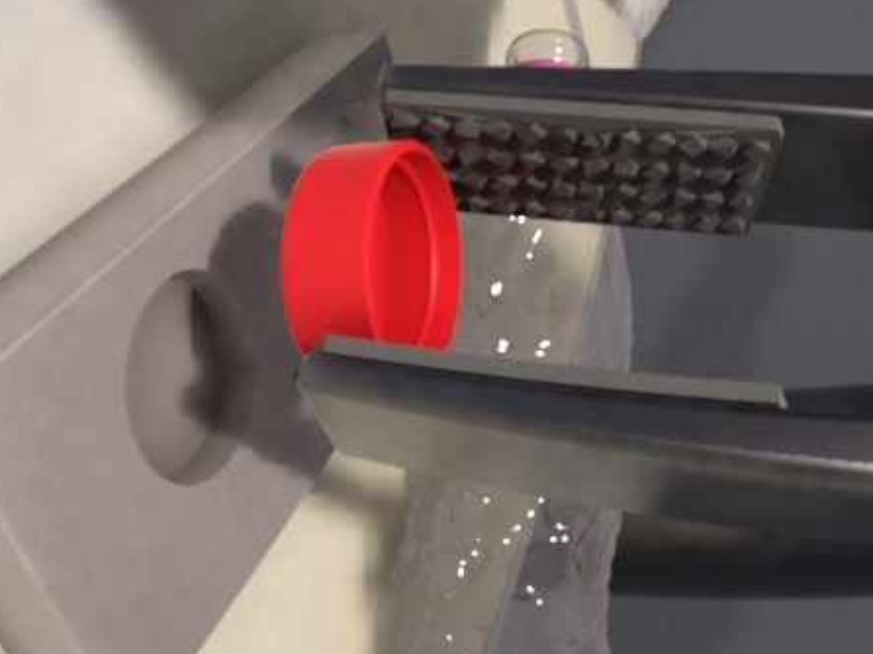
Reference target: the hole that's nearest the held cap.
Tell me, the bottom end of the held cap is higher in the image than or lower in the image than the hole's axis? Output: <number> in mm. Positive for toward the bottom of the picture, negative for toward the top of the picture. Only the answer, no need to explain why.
-16
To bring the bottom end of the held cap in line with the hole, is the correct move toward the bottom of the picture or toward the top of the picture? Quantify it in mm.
16 mm down
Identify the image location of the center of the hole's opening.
(196, 377)
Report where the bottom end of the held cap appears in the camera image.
(337, 264)
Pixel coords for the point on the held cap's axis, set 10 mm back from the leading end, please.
(409, 263)
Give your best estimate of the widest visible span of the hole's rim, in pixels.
216
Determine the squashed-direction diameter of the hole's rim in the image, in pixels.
131
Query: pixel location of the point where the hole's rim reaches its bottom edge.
(194, 484)
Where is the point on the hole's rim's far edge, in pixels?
(256, 374)
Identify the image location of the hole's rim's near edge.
(124, 380)
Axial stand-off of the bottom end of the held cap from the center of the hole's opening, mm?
23 mm
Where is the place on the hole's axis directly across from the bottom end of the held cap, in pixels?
(342, 385)
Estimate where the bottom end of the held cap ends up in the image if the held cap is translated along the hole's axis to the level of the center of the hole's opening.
(192, 268)
